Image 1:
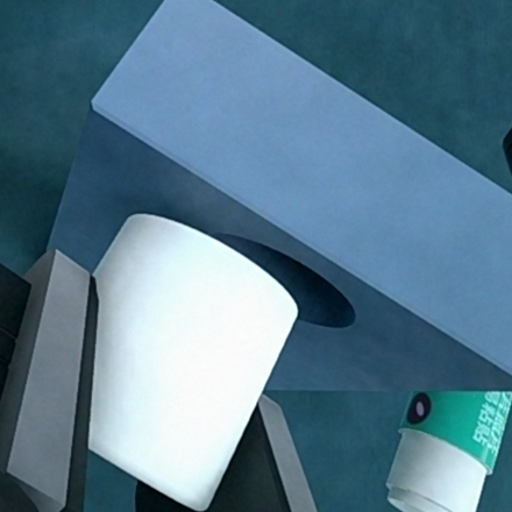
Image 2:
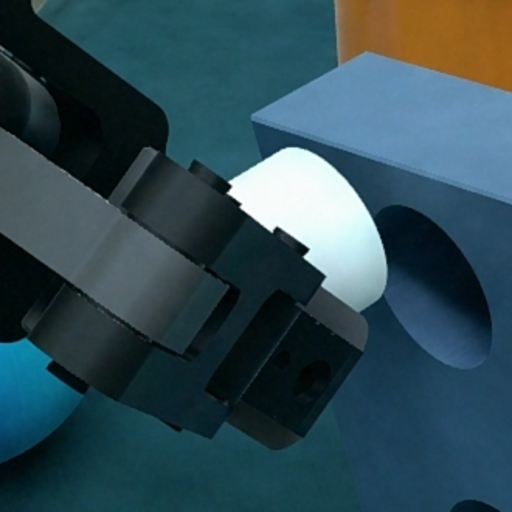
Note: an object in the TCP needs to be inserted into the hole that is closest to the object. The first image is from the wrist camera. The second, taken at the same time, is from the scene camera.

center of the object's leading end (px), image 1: (209, 268)
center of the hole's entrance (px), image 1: (273, 282)
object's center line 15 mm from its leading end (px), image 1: (151, 375)
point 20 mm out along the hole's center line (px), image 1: (211, 408)
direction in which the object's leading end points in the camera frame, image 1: [0.47, -0.78, 0.41]
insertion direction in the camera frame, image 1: [0.47, -0.77, 0.44]
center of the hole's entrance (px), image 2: (429, 287)
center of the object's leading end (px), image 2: (328, 226)
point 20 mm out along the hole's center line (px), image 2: (321, 353)
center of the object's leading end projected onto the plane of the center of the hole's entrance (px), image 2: (363, 205)
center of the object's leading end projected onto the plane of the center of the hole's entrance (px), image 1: (231, 226)
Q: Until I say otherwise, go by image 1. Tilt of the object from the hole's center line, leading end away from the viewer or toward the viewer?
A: toward
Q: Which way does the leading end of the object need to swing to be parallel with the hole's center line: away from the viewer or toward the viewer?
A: away
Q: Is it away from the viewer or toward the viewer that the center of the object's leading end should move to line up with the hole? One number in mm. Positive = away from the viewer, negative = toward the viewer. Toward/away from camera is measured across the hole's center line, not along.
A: 12.7
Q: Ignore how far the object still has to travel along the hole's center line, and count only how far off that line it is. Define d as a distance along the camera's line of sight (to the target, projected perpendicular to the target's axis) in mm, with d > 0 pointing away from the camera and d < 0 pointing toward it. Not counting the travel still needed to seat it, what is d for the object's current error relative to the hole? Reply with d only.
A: -12.7
